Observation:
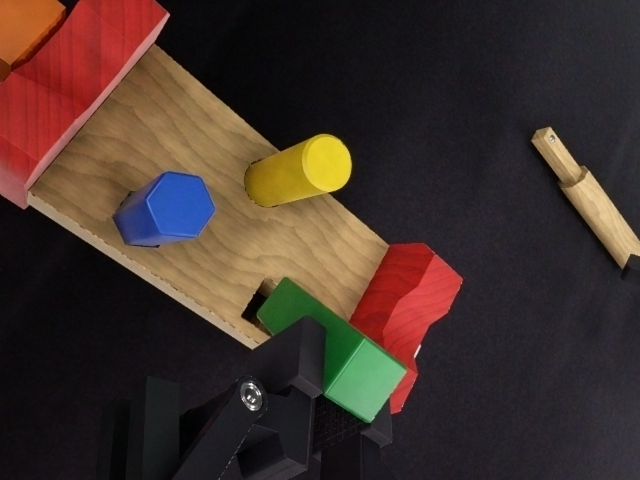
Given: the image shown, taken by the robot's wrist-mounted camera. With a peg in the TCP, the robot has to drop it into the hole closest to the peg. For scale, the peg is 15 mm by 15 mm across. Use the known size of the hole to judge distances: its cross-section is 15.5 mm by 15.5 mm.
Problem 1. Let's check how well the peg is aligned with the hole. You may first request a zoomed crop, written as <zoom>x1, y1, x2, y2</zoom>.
<zoom>190, 200, 430, 440</zoom>
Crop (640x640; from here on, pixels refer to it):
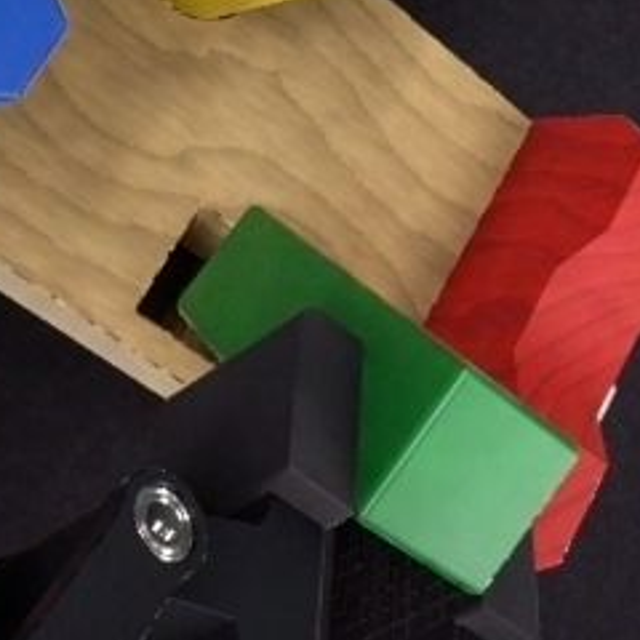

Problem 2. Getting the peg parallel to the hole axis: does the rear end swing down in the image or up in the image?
up

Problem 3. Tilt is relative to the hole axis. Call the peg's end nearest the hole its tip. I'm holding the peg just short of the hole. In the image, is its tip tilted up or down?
Up

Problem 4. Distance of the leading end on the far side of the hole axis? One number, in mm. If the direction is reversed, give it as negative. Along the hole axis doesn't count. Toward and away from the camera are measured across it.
-2.1

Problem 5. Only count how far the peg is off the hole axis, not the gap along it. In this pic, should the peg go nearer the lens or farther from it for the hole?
Farther

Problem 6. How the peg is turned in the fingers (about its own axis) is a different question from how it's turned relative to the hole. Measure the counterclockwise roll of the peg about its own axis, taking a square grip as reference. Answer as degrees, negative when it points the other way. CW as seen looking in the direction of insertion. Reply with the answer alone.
2

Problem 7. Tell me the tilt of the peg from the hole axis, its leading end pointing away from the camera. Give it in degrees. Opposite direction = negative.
4

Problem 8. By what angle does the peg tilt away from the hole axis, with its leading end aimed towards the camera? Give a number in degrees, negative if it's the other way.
-4

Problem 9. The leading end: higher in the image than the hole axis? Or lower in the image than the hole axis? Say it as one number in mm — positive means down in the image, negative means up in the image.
-1.2

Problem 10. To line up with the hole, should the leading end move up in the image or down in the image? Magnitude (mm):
down, 1.2 mm
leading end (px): (259, 286)
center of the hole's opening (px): (216, 289)
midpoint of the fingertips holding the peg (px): (349, 437)
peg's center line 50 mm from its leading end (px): (453, 465)
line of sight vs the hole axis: 25°
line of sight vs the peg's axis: 26°
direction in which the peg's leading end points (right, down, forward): [-0.38, -0.18, 0.91]
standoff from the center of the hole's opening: 15.9 mm
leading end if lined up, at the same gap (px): (273, 299)
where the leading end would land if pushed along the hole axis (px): (203, 277)
